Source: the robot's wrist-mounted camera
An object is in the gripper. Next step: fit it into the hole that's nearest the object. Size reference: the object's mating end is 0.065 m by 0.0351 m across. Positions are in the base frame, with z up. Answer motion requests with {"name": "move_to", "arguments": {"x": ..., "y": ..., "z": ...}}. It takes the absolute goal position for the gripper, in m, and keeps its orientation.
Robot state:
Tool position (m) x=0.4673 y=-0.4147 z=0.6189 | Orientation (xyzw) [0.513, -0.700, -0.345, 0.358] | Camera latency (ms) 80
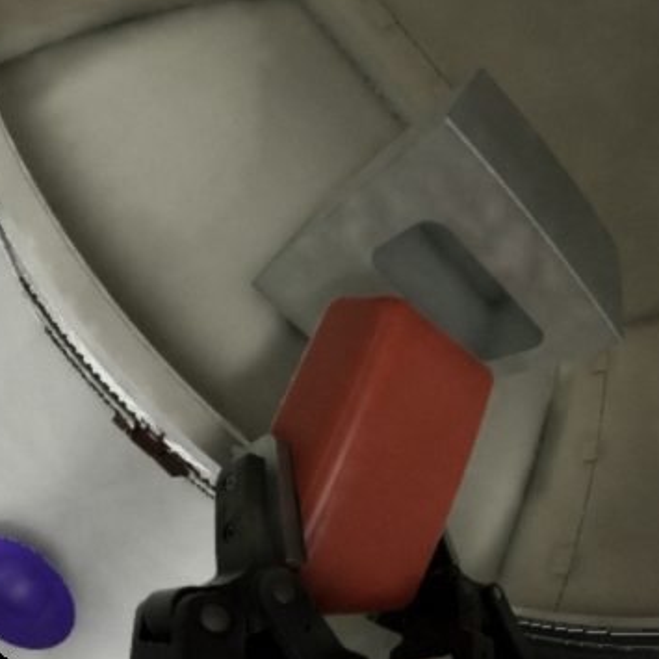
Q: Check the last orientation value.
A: [0.513, -0.700, -0.345, 0.358]
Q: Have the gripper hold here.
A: {"name": "move_to", "arguments": {"x": 0.4673, "y": -0.4147, "z": 0.6189}}
